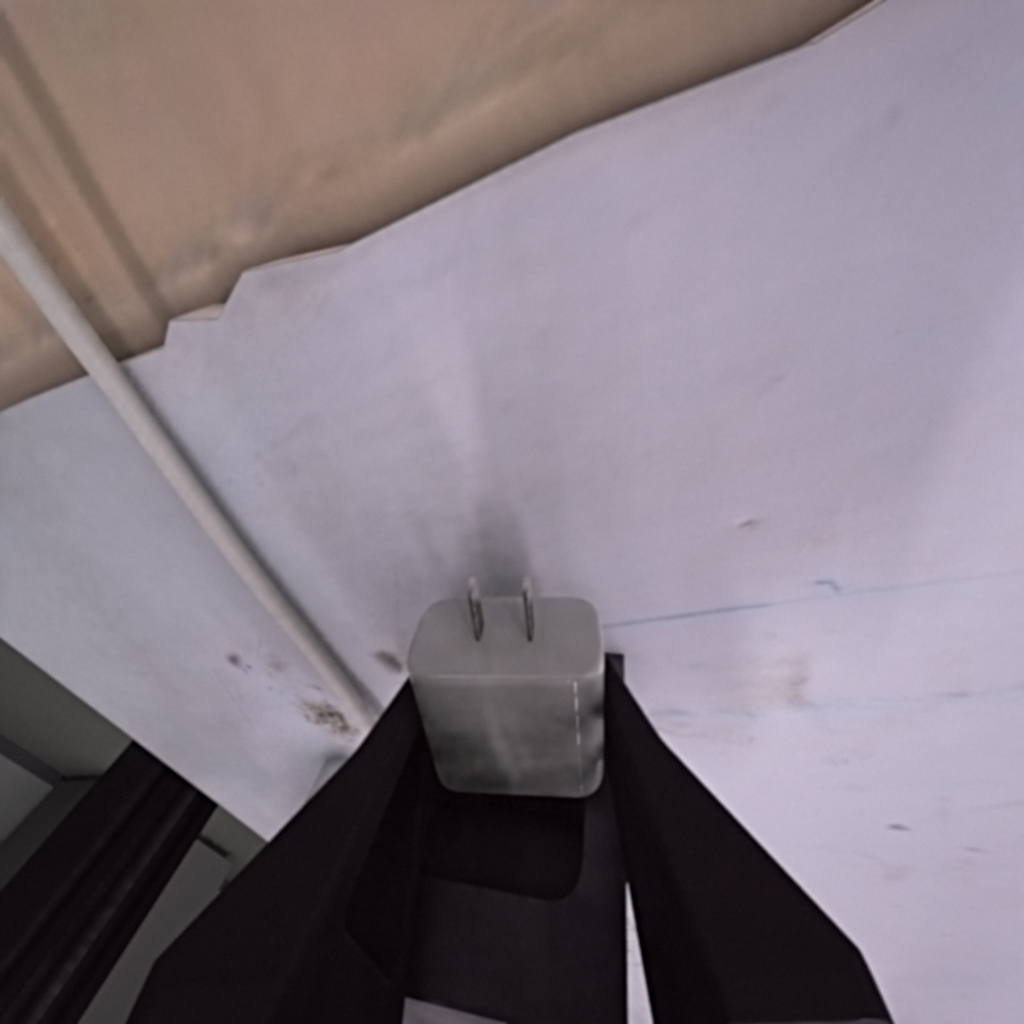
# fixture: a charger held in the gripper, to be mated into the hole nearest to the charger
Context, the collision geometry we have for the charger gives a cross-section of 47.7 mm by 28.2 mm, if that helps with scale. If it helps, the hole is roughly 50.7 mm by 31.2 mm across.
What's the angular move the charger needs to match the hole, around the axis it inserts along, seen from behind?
6 degrees clockwise

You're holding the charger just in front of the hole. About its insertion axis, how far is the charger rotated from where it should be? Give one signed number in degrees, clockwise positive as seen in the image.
-6°

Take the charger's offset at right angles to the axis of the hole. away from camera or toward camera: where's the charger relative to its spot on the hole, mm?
away from camera, 15.0 mm

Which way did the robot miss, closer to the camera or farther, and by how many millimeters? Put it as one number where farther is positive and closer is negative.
+15.0 mm

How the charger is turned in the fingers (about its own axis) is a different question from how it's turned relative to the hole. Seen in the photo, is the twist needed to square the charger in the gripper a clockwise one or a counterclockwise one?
It's a counterclockwise twist.

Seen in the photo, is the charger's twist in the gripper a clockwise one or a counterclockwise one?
It's a clockwise twist.

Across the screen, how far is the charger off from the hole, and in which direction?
11.6 mm to the right

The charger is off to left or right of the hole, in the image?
Right

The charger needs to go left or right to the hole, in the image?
Left

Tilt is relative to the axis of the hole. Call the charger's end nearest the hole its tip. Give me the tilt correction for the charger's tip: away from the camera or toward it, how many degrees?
Away from the camera, 4°

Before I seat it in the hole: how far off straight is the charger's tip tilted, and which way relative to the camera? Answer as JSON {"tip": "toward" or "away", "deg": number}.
{"tip": "toward", "deg": 4}

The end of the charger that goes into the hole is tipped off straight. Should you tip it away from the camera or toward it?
away
